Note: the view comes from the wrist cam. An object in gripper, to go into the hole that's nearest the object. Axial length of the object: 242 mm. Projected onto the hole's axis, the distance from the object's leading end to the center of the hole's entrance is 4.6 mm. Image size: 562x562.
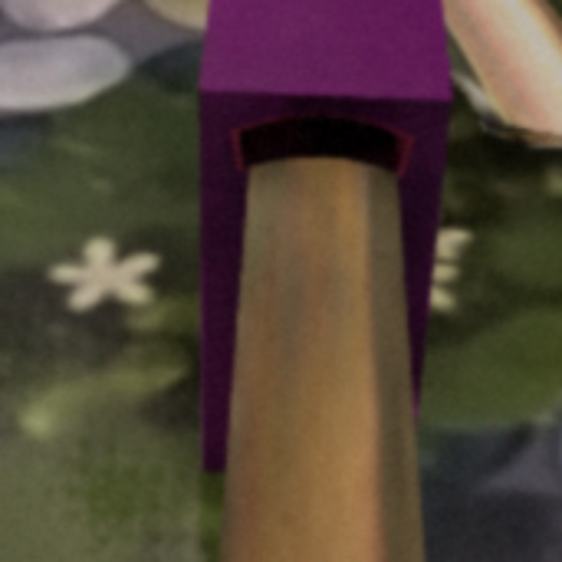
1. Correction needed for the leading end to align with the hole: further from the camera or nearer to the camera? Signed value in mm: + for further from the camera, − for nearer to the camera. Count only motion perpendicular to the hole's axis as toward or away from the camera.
-2.8
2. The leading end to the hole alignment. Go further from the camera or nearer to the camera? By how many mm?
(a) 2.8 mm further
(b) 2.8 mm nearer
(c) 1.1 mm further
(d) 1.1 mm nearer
b
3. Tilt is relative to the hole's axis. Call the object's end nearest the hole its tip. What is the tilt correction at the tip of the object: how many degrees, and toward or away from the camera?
5° toward the camera
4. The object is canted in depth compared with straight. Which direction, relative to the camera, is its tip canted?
Away from the camera
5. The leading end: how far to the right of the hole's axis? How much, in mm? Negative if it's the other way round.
+0.2
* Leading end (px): (323, 176)
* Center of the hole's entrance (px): (322, 143)
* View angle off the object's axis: 31°
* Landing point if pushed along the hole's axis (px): (323, 158)
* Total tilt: 5°
